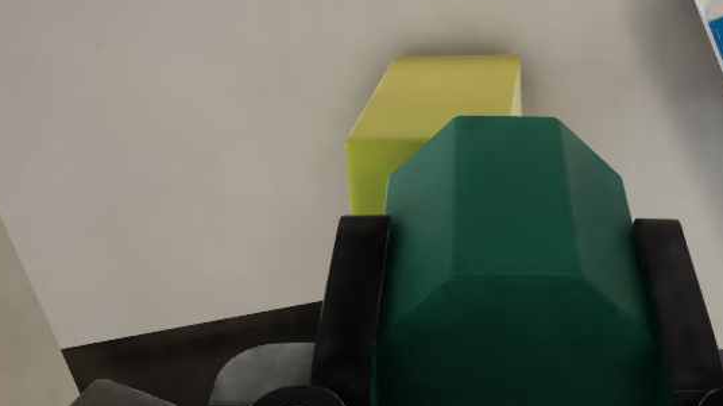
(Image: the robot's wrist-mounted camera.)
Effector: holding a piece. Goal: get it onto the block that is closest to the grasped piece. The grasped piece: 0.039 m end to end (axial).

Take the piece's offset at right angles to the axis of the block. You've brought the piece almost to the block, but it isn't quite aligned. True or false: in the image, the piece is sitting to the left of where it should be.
False

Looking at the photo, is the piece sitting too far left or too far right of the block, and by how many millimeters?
Too far right, 13 mm

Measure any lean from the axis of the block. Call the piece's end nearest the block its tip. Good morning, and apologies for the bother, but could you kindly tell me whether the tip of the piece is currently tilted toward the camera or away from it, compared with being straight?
Toward

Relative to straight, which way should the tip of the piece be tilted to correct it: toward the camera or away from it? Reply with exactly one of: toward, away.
away

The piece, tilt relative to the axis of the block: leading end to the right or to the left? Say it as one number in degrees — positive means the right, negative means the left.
-7

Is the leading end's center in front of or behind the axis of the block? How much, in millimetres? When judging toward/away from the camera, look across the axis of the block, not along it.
13 mm in front

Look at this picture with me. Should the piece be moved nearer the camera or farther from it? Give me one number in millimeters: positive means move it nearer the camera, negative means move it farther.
-13 mm
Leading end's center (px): (505, 216)
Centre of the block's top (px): (428, 214)
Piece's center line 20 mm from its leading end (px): (510, 295)
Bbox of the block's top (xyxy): [341, 138, 511, 285]
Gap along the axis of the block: 22 mm
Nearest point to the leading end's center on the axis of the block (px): (411, 268)
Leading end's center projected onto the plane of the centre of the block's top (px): (512, 166)
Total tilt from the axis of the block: 13 degrees
